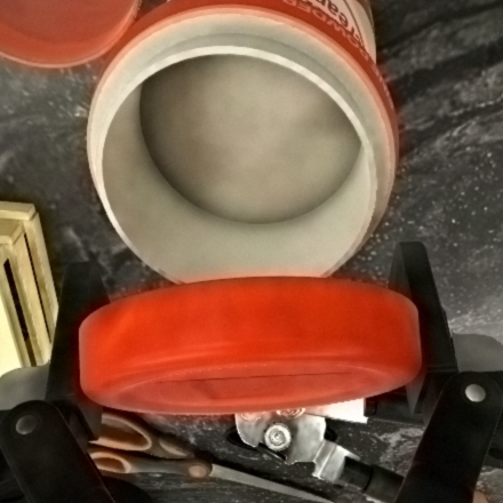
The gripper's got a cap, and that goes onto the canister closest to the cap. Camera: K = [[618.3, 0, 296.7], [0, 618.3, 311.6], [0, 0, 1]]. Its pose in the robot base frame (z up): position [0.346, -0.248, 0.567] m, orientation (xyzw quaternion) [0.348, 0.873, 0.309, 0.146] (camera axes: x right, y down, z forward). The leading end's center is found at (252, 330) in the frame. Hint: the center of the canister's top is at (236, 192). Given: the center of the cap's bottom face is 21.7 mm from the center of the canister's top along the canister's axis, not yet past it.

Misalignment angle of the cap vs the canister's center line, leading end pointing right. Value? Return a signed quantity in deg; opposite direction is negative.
-12

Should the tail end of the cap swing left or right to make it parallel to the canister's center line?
Left

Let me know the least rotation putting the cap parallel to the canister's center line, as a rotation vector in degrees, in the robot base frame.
[29, -19, 0]

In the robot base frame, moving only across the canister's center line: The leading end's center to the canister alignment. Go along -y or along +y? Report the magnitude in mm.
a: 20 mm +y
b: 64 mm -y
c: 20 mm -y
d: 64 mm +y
c

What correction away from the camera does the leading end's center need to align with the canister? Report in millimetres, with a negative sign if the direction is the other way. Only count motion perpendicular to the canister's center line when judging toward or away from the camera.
-22

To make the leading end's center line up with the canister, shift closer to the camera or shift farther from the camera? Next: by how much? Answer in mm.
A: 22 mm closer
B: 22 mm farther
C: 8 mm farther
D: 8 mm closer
A

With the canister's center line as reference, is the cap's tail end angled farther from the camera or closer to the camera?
Farther

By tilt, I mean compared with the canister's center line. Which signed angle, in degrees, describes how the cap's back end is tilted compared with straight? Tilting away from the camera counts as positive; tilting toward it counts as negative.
+33°

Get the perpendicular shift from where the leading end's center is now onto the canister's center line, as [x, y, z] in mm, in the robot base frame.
[-12.8, -19.8, 0.0]
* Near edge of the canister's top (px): (258, 48)
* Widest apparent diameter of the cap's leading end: 339 px
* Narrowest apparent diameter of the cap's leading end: 88 px
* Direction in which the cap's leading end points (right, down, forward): [-0.07, -0.96, 0.27]
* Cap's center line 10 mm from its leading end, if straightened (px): (248, 362)
